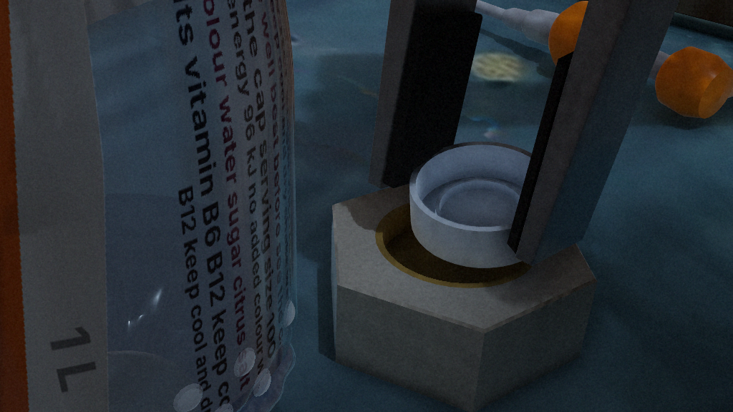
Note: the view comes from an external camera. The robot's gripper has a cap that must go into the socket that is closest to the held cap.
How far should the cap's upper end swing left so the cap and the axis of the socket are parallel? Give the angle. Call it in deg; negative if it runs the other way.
-4.4
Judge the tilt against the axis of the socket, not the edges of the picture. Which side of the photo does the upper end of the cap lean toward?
The left.
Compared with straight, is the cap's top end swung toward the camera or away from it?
The top end is swung toward the camera.
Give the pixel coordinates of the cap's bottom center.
(480, 221)
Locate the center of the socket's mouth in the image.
(456, 238)
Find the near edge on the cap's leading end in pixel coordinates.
(476, 270)
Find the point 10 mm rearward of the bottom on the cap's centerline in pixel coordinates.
(482, 189)
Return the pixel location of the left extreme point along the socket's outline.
(383, 229)
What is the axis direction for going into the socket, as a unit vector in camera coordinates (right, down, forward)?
[-0.04, 0.86, 0.51]
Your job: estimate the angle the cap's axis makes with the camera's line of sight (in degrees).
49.1 degrees
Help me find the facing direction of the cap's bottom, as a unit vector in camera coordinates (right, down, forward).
[0.07, 0.77, 0.63]
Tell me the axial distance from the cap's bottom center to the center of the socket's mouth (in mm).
5 mm
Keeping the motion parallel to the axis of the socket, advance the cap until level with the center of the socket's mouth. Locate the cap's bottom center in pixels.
(478, 239)
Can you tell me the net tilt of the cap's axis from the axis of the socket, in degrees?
10.6 degrees
